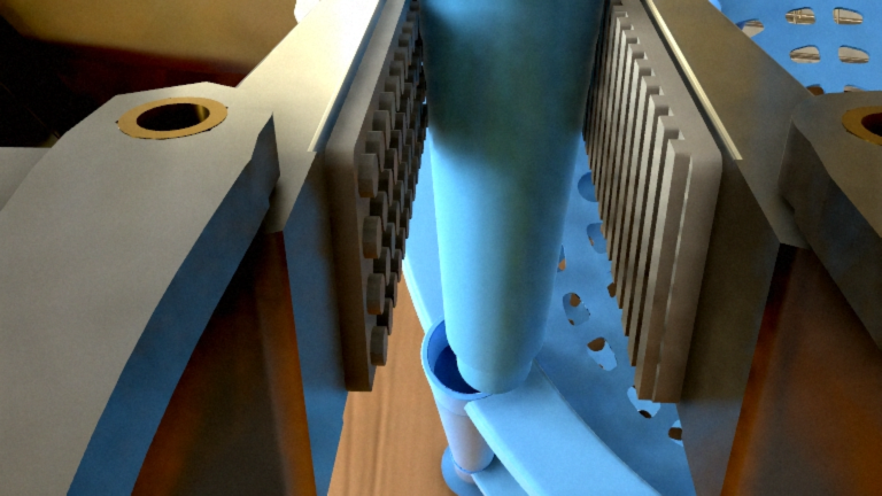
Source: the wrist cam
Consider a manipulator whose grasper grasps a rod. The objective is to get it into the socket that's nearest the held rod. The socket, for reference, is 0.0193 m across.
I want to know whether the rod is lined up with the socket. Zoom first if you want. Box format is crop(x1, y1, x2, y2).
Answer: crop(340, 226, 610, 496)
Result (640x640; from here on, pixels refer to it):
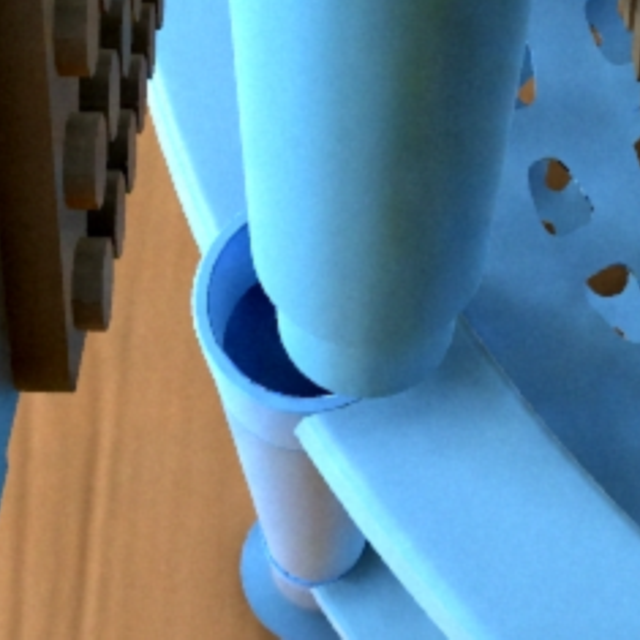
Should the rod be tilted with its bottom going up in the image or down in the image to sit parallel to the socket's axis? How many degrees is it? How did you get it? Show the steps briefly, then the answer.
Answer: Bottom at (366, 316)
50 mm back along its center line: (377, 65)
If it were straight, that would be at (379, 179)
The difference has a component of 117.7 px up in the image
At about 12.86 px/mm, that's 117.7 / 12.86 = 9.2 mm
Its back end leans asin(9.2 / 50) = 11° that way, so its bottom points down in the image
Answer: up, 11°
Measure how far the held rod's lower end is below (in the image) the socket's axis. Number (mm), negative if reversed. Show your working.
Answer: Bottom at (366, 316), socket at (306, 299)
Gap along the axis ≈ 3.9 mm
Pushed straight in, it lands at (365, 324)
Its miss has a component of 25.8 px down in the image
Scale that way ≈ 9.94 px/mm
Offset = 25.8 / 9.94 = 2.6 mm
Answer: 2.6
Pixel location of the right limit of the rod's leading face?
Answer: (454, 316)
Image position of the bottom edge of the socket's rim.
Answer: (307, 397)
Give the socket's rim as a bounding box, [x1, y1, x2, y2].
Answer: [209, 204, 404, 397]
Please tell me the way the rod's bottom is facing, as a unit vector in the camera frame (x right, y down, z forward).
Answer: [0.04, 0.50, 0.87]
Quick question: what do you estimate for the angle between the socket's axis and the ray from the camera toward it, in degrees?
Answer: 12°
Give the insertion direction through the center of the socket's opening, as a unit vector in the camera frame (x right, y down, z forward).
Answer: [0.04, 0.33, 0.94]
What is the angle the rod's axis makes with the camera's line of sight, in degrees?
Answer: 22°
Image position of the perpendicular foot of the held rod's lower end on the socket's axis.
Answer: (306, 291)
